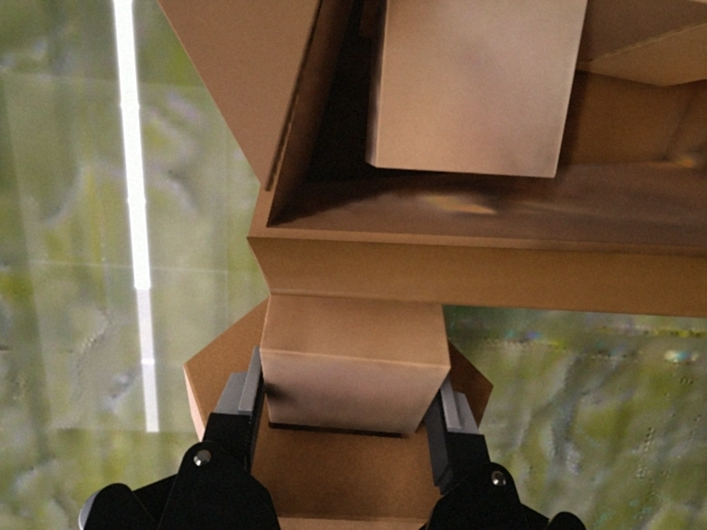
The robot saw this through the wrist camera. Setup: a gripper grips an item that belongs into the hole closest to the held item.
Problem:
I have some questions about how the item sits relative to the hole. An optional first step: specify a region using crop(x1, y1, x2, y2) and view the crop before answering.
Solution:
crop(160, 200, 470, 510)
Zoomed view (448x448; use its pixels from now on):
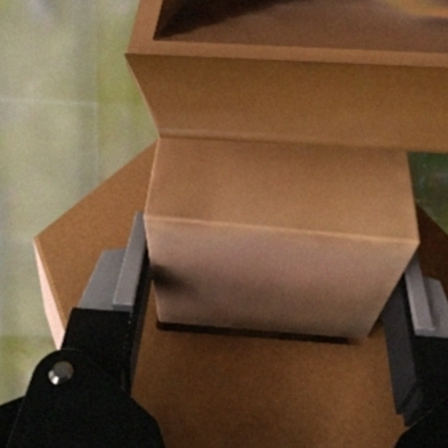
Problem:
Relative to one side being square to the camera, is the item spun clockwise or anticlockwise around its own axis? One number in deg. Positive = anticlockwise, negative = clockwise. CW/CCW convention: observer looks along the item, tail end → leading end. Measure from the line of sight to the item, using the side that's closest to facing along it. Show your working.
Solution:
Across its leading end, its midline runs from (172, 227) to (359, 240)
Square to the camera, that would run from (175, 214) to (359, 253)
So it's rolled about 9° anticlockwise
=> 9
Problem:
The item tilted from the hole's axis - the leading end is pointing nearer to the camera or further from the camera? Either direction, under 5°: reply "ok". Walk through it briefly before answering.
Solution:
Leading end at (267, 234)
30 mm back along its center line: (277, 182)
If it were straight, that would be at (278, 159)
The difference has a component of 19.7 px nearer to the camera
At about 2.47 px/mm, that's 19.7 / 2.47 = 8.0 mm
Its tail end leans asin(8.0 / 30) = 15° that way, so its leading end points further from the camera
=> Further
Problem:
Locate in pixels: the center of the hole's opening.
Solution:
(263, 252)
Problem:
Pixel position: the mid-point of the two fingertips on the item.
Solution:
(272, 233)
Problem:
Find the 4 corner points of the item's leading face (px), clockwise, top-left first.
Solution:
(184, 146), (354, 160), (366, 339), (157, 327)
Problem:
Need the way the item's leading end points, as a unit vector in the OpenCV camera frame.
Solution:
[-0.11, 0.63, 0.77]
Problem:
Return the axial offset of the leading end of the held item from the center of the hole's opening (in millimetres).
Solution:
8.5 mm
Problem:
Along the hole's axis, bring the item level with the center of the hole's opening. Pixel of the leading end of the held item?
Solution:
(264, 252)
